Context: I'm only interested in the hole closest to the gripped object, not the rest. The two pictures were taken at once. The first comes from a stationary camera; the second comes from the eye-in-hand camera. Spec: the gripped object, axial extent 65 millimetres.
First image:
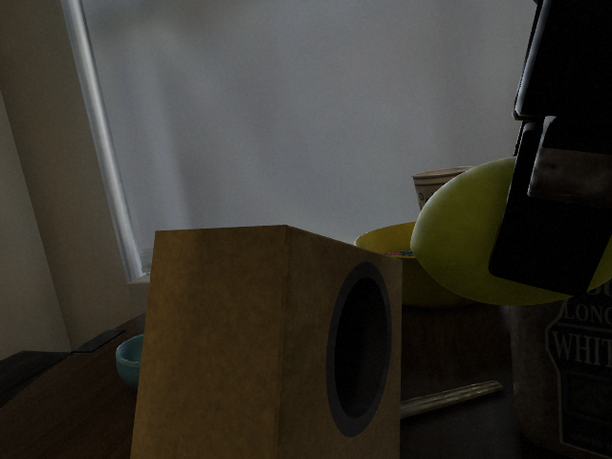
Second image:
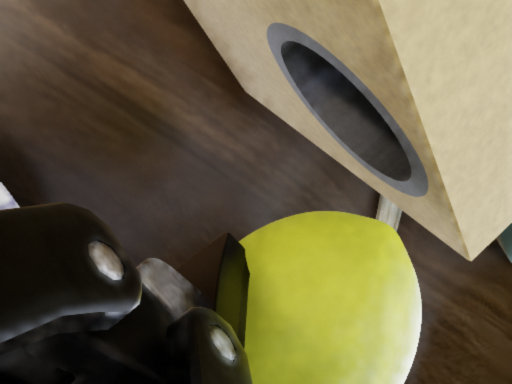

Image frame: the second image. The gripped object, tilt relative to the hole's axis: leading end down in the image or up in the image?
Up

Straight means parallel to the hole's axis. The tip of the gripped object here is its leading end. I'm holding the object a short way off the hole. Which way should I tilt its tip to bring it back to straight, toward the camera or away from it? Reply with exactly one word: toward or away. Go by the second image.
toward

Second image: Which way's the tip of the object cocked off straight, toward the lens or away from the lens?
Away

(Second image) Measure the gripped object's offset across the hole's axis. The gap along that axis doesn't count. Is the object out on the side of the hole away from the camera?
No

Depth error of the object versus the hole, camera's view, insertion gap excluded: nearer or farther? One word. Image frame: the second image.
nearer

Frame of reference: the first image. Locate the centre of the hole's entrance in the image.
[364, 345]

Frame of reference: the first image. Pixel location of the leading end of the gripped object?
[411, 246]

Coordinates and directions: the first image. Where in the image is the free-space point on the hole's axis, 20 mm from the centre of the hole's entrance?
[422, 352]

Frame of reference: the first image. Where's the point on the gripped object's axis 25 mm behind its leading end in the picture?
[488, 235]

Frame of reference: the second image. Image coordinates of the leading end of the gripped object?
[391, 228]

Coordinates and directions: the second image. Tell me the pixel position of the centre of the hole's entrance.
[343, 113]

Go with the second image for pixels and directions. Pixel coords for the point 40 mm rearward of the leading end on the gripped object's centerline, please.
[269, 363]

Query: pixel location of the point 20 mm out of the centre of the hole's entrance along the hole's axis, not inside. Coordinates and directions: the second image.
[288, 164]

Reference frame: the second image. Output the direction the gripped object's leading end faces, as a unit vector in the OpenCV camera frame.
[0.69, -0.70, 0.18]

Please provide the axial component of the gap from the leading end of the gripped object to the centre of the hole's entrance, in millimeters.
16 mm

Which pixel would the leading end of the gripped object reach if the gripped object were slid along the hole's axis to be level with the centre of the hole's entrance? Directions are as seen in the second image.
[442, 180]

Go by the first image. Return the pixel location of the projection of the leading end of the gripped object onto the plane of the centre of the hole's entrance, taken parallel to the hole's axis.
[368, 247]

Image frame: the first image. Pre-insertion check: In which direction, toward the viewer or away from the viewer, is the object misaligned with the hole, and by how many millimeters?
Away from the viewer, 1 mm

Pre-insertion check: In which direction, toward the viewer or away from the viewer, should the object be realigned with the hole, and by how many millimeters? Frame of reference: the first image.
Toward the viewer, 1 mm
